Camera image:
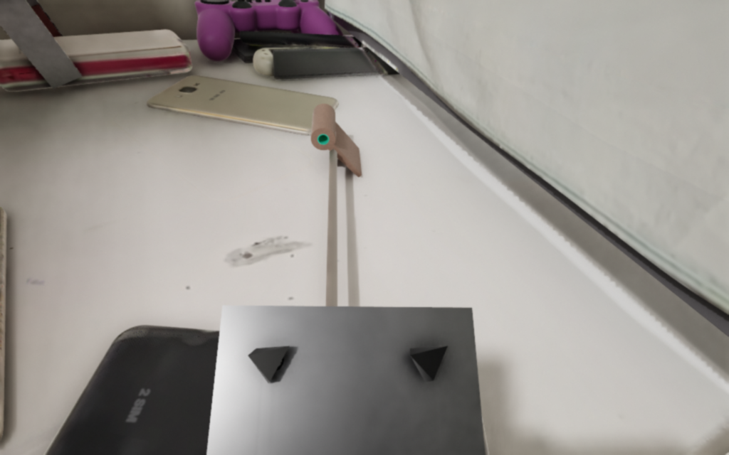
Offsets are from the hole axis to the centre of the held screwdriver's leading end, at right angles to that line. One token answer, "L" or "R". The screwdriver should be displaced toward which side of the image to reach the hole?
L

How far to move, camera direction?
5.9 mm toward the camera.

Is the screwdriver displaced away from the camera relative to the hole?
Yes
